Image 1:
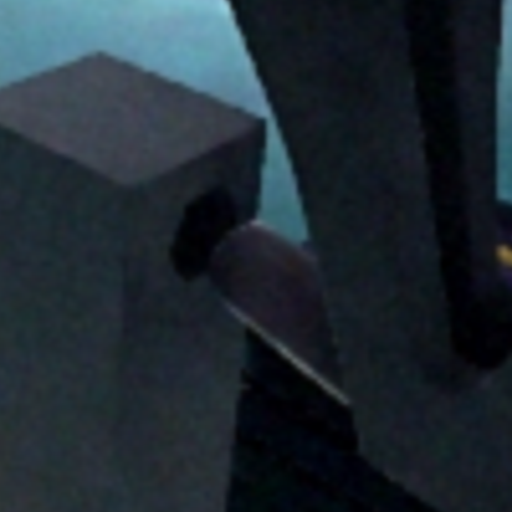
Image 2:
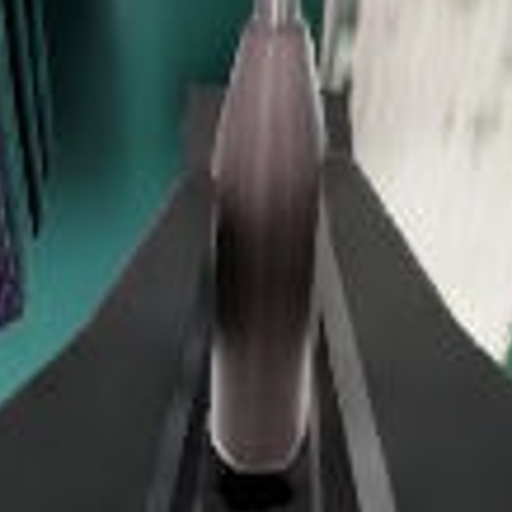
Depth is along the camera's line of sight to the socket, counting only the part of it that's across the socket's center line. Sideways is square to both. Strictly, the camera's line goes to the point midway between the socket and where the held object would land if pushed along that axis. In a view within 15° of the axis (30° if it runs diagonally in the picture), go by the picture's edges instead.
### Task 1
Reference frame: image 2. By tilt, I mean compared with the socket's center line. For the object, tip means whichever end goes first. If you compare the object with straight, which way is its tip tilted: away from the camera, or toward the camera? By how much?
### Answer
Toward the camera, 13 degrees
